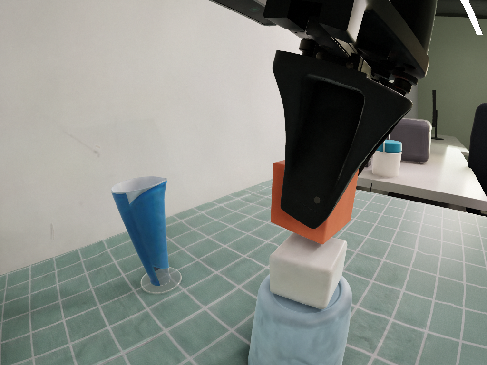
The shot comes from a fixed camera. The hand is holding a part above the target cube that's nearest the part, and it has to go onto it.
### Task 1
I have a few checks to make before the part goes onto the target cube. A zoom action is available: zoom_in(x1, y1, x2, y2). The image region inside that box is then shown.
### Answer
zoom_in(220, 170, 350, 300)
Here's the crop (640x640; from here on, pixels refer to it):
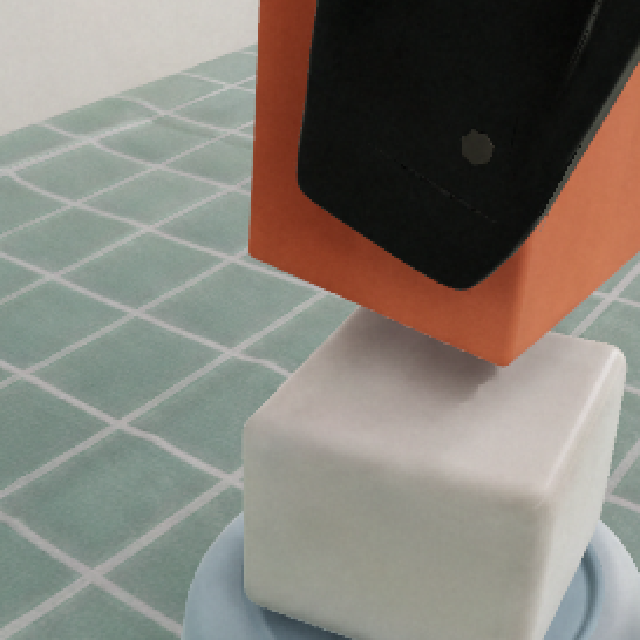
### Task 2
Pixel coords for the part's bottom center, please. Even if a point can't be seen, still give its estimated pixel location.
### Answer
[452, 256]
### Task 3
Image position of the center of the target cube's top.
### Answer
[447, 380]
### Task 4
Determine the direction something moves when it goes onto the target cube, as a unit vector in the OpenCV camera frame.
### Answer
[0.06, 0.95, 0.29]
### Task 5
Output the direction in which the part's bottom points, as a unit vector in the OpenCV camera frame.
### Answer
[0.00, 0.95, 0.32]
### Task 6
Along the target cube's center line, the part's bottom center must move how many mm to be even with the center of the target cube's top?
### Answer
7 mm
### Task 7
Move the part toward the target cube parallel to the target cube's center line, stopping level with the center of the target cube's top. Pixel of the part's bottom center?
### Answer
[449, 306]
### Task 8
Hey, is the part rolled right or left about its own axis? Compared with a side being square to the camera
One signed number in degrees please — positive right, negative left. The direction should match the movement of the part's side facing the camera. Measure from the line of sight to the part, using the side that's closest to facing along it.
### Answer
-29
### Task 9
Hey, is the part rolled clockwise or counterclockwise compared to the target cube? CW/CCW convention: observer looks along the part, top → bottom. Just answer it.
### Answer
clockwise
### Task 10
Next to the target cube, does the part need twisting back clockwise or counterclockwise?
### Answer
counterclockwise
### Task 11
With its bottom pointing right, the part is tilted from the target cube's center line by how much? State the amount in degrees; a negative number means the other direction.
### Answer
-4
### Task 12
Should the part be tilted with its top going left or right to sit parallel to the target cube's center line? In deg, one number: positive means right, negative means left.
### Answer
-4
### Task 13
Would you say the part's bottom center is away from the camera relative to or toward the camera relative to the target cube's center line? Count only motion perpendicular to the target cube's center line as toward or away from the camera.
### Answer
away
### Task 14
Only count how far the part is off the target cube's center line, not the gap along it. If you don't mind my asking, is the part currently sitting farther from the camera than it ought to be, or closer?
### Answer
farther
